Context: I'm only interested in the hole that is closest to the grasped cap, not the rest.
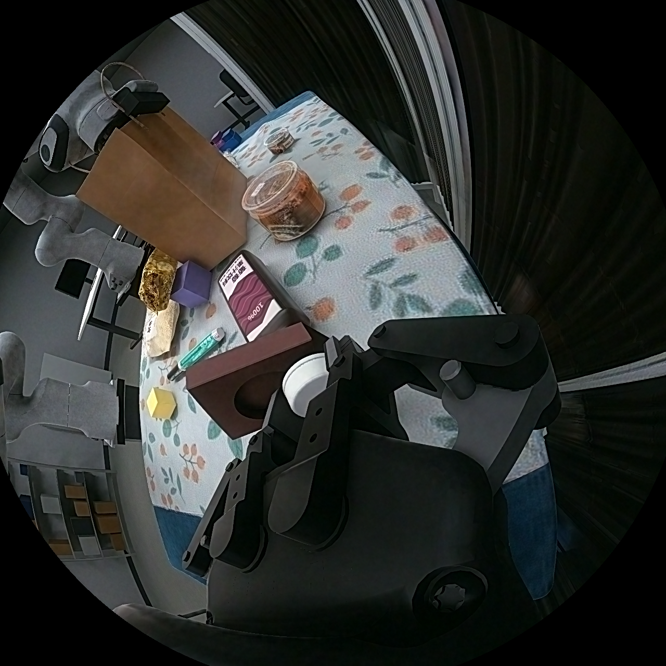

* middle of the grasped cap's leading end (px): [314, 379]
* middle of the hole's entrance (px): [269, 397]
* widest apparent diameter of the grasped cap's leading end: 67 px
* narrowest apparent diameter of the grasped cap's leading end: 44 px
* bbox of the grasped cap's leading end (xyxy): [282, 352, 344, 401]
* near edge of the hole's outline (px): [256, 375]
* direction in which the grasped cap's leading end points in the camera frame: [-0.40, -0.55, 0.74]
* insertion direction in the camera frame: [-0.44, -0.56, 0.70]
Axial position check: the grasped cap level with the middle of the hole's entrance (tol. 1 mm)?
no
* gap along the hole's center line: 8.7 mm
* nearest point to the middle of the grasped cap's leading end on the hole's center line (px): [273, 408]
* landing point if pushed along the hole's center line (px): [308, 368]
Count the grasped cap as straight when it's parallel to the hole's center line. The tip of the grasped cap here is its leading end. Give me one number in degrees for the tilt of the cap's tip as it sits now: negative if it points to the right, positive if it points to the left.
-2°
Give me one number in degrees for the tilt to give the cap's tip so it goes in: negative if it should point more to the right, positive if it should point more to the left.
+2°
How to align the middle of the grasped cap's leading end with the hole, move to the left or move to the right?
left
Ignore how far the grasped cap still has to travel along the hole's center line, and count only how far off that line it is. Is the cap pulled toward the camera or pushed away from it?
pulled
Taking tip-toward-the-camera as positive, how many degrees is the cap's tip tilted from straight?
-2 degrees
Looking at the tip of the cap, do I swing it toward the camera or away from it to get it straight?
Toward
